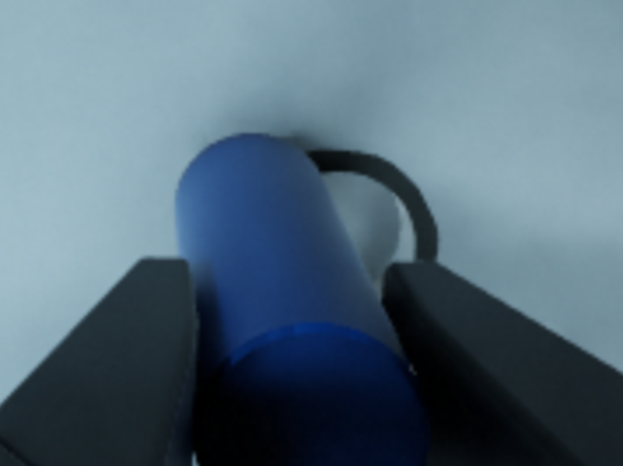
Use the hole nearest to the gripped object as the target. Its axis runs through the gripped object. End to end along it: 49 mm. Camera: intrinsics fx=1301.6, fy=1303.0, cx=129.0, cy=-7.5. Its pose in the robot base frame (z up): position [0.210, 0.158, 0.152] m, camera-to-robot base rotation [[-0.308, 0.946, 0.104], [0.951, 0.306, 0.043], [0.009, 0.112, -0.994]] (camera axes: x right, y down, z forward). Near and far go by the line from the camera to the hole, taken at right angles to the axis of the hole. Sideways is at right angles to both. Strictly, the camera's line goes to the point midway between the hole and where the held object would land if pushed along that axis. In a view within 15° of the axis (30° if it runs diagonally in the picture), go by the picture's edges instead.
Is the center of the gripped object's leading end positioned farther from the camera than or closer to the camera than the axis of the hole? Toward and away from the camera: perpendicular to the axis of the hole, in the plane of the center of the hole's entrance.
Closer
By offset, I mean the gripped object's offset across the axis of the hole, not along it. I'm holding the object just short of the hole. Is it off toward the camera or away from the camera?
It's off toward the camera.
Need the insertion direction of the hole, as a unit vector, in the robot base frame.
[0.00, 0.00, -1.00]
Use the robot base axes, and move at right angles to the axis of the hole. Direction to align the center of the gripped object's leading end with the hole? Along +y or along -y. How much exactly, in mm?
+y, 11 mm
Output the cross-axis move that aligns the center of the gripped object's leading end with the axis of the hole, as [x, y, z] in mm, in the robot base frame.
[2.7, 11.4, 0.0]
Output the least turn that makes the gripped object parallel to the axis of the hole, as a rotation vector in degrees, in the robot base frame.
[0, -3, 0]
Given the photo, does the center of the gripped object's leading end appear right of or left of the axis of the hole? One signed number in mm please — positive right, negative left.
-6
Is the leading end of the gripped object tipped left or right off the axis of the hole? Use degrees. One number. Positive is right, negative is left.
1.8
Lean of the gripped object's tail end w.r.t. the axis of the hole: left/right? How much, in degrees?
Left, 1.8°
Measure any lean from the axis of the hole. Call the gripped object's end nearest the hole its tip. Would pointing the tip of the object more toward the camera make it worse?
Yes
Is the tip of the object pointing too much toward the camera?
Yes
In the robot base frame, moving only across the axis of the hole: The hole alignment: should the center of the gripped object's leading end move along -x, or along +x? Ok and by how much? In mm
+x, 3 mm
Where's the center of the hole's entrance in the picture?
(337, 249)
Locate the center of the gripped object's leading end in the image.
(250, 206)
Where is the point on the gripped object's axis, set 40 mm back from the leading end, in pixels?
(297, 376)
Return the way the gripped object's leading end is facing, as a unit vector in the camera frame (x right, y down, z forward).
[0.01, -0.15, 0.99]
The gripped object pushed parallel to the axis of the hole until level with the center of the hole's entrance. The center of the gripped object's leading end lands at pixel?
(246, 194)
